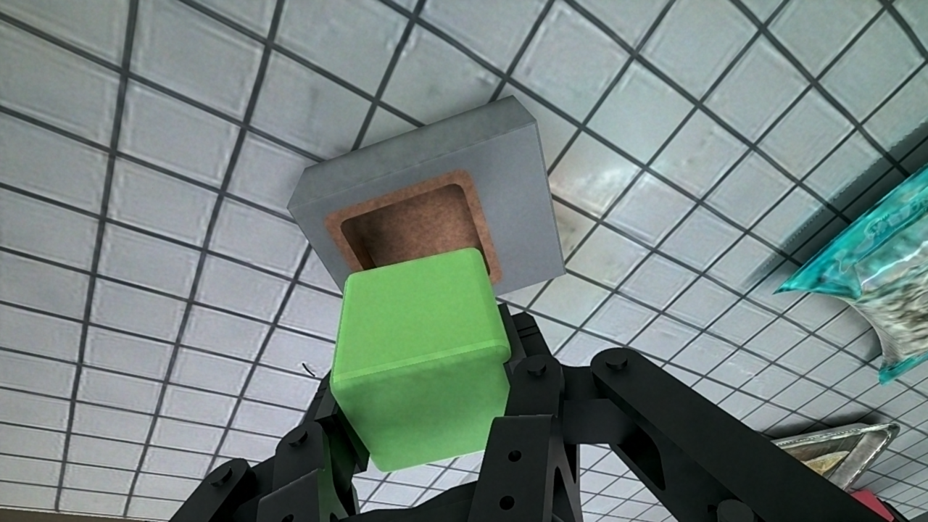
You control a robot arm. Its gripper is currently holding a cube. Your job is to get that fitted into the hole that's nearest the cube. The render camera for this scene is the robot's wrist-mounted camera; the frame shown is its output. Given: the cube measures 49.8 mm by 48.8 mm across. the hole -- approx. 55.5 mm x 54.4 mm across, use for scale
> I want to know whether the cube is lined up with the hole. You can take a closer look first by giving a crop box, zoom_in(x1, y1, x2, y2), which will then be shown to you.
zoom_in(260, 82, 700, 522)
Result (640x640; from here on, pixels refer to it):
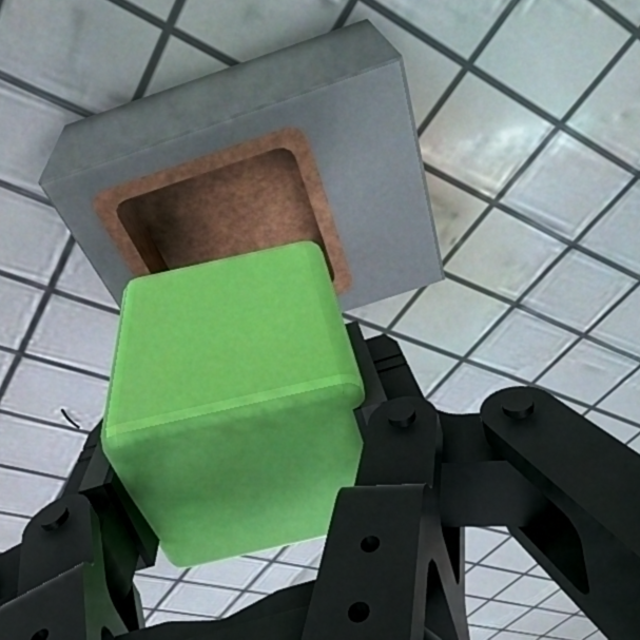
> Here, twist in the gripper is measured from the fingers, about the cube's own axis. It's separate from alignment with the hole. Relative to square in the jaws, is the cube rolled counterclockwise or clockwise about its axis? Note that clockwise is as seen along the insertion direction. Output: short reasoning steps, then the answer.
Across its leading end, its midline runs from (154, 345) to (328, 306)
Square in the fingers, that would run from (157, 351) to (326, 299)
So it's rolled about 6° clockwise
=> clockwise
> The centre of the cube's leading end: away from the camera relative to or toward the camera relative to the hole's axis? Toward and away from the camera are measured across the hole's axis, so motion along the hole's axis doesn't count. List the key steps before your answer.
Leading end at (241, 325), hole at (232, 247)
Gap along the axis ≈ 34.8 mm
Pushed straight in, it lands at (235, 253)
Its miss has a component of 6.5 px away from the camera
Scale that way ≈ 2.61 px/mm
Offset = 6.5 / 2.61 = 2.5 mm
=> away
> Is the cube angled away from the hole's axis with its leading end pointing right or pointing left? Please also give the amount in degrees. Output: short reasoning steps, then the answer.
Leading end at (241, 325)
50 mm back along its center line: (256, 488)
If it were straight, that would be at (255, 488)
The difference has a component of 1.1 px right
At about 4.95 px/mm, that's 1.1 / 4.95 = 0.2 mm
Its tail end leans asin(0.2 / 50) = 0° that way
=> 0°
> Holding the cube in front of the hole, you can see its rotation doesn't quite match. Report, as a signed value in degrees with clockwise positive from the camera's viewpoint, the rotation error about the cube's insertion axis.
+7 degrees
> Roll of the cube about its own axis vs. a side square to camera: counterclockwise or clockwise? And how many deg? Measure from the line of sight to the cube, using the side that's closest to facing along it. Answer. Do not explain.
counterclockwise, 9°
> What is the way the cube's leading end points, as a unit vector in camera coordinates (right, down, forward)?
[-0.14, -0.57, 0.81]
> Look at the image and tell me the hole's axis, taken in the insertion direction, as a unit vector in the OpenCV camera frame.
[-0.13, -0.57, 0.81]
